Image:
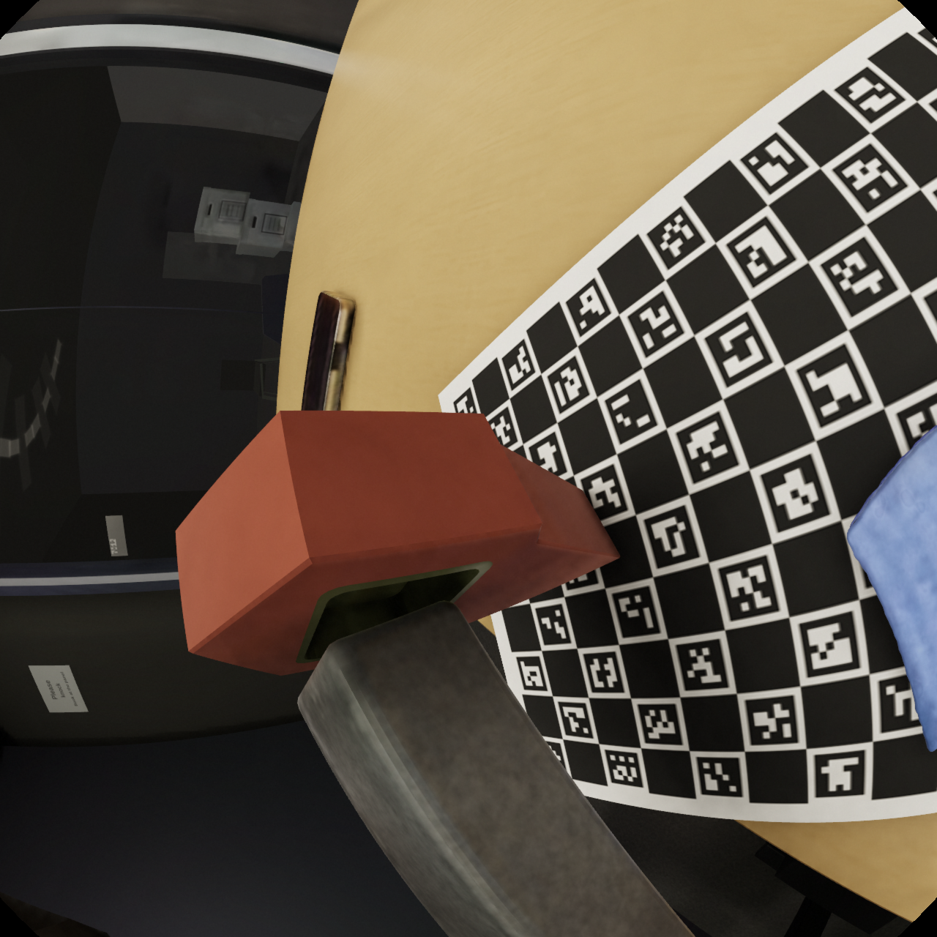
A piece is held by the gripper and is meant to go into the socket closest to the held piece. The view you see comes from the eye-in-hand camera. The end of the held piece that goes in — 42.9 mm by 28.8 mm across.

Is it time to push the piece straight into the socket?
No. Swing the piece's rear end 9 deg left, pivoting on its leading end. Turn it 3 deg counterclockwise, as seen from its rear end. Move the piece 6 mm right. Then slide it straight in.

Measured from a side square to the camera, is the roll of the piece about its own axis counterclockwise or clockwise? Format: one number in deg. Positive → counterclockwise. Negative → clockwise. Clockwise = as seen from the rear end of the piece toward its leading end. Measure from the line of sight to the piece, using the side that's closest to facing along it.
-23
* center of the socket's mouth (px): (381, 622)
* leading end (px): (363, 652)
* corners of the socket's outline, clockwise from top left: (330, 594), (486, 565), (411, 637), (302, 661)
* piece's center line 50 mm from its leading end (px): (487, 849)
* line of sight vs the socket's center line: 75 deg
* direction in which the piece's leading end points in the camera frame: [-0.52, -0.75, 0.41]
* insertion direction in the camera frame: [-0.38, -0.79, 0.49]
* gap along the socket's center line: 5 mm
